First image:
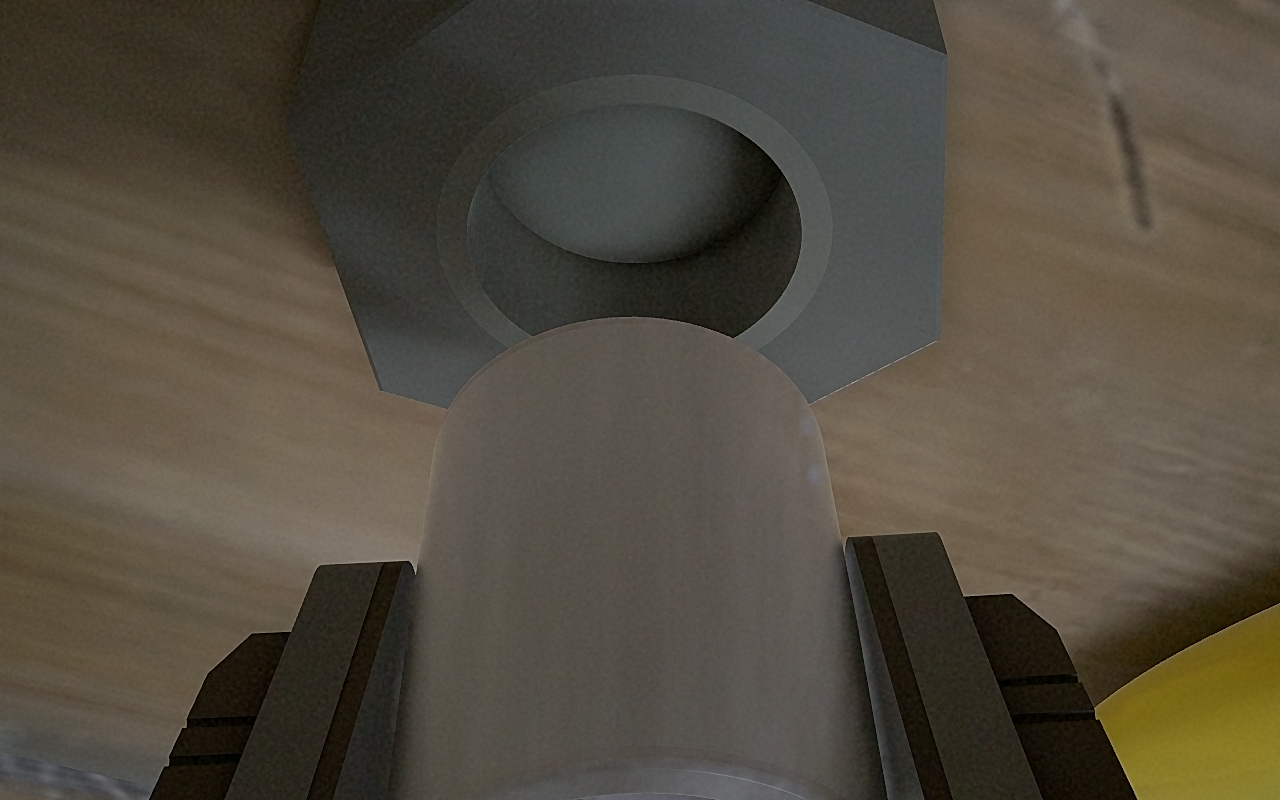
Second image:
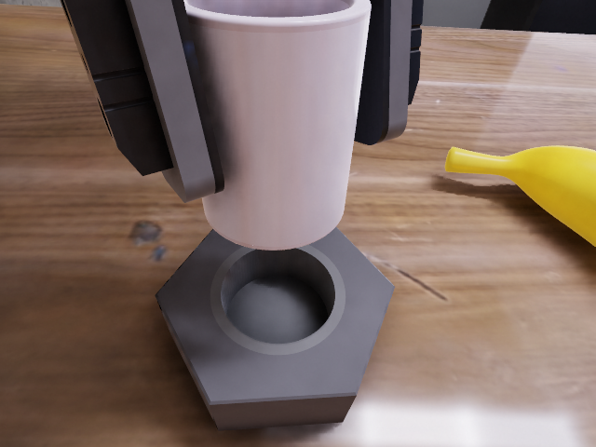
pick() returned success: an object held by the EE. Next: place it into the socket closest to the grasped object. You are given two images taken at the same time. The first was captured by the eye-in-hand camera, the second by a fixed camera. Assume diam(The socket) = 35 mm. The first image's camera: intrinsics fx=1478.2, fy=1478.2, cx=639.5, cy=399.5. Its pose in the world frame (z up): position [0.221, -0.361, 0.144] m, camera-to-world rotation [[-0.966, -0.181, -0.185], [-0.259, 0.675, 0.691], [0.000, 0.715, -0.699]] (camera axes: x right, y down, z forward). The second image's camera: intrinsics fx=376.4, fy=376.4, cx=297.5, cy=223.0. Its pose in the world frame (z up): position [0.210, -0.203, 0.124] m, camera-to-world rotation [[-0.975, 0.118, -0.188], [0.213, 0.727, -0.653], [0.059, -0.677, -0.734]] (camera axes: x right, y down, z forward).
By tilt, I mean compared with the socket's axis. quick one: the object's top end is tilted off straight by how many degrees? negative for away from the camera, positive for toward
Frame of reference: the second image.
-6°
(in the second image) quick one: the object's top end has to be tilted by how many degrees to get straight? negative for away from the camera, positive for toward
+6°
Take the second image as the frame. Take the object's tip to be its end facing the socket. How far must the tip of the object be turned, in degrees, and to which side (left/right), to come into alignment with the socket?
2 degrees, left
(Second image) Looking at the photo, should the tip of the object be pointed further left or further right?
It should be pointed further left.
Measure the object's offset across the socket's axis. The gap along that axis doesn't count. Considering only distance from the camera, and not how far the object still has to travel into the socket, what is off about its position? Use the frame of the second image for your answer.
It is too far from the camera
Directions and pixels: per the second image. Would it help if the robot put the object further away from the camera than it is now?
No
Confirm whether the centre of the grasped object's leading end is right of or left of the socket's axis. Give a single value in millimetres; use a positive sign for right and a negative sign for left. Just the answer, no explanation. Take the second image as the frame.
-2
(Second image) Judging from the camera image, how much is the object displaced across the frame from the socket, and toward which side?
2 mm toward the left
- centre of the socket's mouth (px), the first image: (634, 243)
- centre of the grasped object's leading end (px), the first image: (629, 472)
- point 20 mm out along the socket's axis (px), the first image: (633, 378)
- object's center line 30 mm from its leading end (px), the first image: (635, 754)
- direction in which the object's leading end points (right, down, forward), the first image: [-0.02, -0.63, 0.78]
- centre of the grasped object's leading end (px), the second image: (274, 202)
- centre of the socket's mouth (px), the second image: (278, 289)
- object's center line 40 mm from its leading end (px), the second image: (271, 21)
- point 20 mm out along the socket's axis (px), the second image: (280, 249)
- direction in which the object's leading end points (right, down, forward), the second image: [-0.02, 0.76, 0.65]
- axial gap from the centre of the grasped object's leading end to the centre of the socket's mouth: 35 mm
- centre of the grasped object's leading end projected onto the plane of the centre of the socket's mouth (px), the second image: (273, 282)
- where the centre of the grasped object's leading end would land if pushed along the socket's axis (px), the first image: (630, 219)
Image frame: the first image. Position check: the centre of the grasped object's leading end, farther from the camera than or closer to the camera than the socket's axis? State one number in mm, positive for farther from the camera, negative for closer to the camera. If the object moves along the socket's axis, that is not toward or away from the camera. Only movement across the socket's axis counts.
-3
